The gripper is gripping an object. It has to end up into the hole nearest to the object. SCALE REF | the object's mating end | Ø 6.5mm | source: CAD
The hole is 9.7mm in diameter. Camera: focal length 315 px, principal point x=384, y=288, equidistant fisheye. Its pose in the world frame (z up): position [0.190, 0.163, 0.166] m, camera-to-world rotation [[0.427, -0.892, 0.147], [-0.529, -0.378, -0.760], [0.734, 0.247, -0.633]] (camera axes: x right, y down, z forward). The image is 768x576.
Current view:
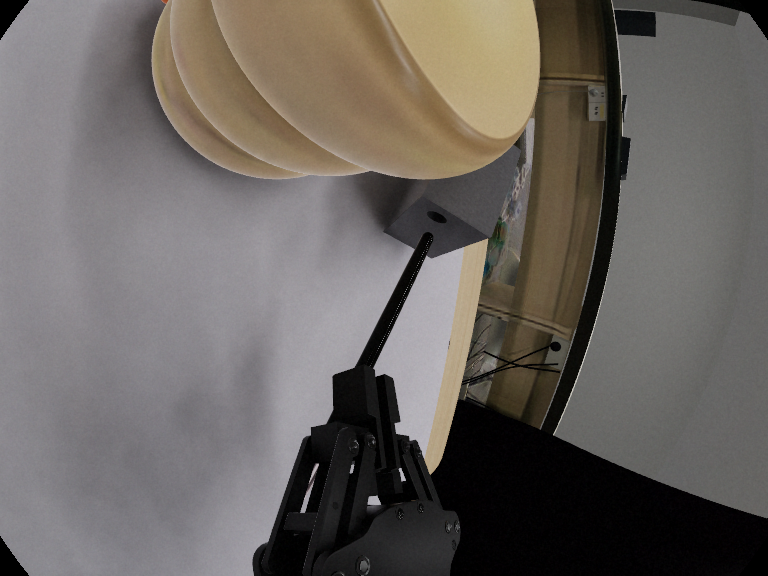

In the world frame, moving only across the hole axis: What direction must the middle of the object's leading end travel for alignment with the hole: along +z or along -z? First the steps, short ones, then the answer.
Move right ≈ -0.1 mm, along [0.00, -0.59, 0.81]
Move to the far side ≈ -6.3 mm, along [0.00, -0.81, -0.59]
z: -0.1 × 0.81 + -6.3 × -0.59 = 3.6 mm
Final answer: +z

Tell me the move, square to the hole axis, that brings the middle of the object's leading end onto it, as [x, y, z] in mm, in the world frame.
[0.0, 5.1, 3.6]

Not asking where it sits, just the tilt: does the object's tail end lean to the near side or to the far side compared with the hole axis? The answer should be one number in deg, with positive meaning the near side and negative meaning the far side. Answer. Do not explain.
8

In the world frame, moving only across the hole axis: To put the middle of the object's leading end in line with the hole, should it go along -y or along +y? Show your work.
Move right ≈ -0.1 mm, along [0.00, -0.59, 0.81]
Move to the far side ≈ -6.3 mm, along [0.00, -0.81, -0.59]
y: -0.1 × -0.59 + -6.3 × -0.81 = 5.2 mm
Final answer: +y

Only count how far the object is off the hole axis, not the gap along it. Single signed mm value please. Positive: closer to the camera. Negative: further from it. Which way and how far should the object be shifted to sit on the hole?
6.3
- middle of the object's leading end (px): x=429, y=233
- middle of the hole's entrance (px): x=436, y=217
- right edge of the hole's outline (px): x=446, y=221
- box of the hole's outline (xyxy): [426, 211, 446, 223]
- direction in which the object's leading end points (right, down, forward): [0.43, -0.86, 0.27]

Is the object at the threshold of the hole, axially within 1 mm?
no
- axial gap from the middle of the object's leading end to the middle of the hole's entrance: 5.9 mm
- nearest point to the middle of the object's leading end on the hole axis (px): x=431, y=228
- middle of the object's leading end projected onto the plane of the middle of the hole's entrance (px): x=434, y=222
